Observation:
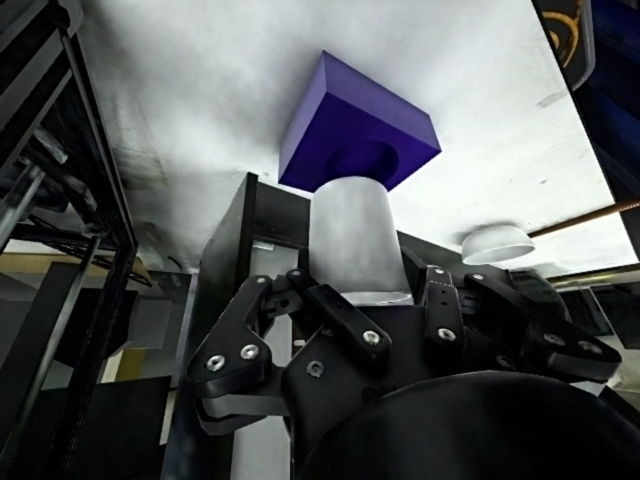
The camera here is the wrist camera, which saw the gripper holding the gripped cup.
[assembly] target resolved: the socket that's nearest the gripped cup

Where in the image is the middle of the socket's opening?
(360, 170)
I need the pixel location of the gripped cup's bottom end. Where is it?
(348, 198)
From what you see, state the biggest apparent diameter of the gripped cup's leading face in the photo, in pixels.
73 px
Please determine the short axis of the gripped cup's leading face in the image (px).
40 px
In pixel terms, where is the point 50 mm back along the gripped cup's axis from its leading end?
(353, 255)
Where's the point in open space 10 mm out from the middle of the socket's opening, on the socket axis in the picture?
(361, 179)
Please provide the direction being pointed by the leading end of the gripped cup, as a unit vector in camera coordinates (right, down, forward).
[-0.02, -0.92, 0.38]
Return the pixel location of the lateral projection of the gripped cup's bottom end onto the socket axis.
(364, 198)
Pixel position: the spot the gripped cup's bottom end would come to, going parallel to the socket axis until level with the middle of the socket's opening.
(345, 170)
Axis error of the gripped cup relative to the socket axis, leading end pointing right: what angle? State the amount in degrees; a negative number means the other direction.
+1.1
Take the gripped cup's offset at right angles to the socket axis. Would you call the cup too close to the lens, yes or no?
Yes
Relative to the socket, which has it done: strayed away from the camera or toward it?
toward
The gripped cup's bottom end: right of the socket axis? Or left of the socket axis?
left
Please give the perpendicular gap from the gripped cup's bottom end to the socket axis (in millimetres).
13.4 mm
